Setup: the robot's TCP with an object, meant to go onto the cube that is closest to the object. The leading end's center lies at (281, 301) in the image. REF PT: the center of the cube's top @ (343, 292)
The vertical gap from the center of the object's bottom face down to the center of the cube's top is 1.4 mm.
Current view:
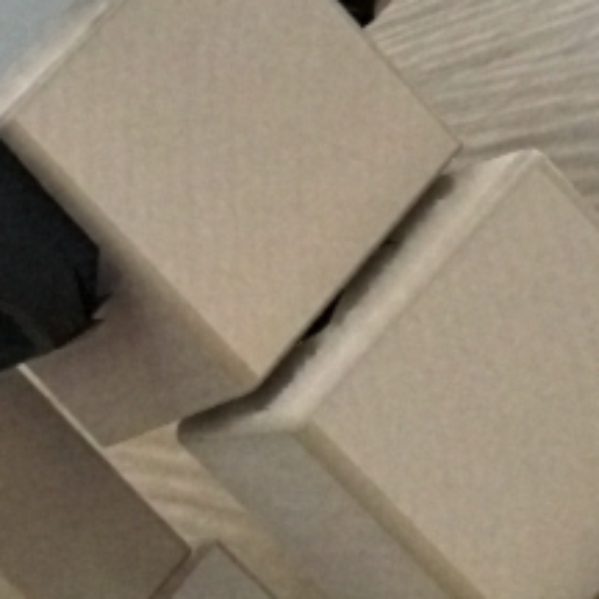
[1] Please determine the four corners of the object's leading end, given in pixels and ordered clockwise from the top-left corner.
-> (303, 221), (470, 142), (254, 395), (101, 452)
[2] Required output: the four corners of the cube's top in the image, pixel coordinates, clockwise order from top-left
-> (393, 181), (537, 139), (284, 421), (164, 433)
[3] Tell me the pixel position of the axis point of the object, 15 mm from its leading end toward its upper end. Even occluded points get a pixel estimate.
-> (162, 175)
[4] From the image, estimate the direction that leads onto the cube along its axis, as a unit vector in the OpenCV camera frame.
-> [0.69, 0.70, 0.18]
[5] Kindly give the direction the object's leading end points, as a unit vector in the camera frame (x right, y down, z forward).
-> [0.68, 0.71, 0.17]
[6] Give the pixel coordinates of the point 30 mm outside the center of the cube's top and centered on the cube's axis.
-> (93, 32)
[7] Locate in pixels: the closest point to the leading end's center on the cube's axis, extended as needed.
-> (331, 280)
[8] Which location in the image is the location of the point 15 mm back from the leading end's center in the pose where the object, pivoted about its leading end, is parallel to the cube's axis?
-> (161, 177)
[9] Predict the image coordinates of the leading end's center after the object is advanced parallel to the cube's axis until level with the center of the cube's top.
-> (292, 313)
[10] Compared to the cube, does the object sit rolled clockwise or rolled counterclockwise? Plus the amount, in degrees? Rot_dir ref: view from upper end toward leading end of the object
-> 10 degrees counterclockwise
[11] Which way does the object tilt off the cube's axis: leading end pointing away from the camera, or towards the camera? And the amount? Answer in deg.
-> 0 degrees
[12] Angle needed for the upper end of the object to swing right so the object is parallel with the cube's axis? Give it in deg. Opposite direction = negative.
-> -1
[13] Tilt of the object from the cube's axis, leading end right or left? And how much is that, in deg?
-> 1 degree left
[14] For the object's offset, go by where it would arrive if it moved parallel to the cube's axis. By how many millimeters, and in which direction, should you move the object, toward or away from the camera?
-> 8.1 mm toward the camera
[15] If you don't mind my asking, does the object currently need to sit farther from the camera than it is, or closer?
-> closer
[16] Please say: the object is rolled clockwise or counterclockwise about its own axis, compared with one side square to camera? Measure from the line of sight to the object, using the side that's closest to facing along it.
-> Counterclockwise
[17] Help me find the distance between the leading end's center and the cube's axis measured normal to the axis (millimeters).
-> 9.2
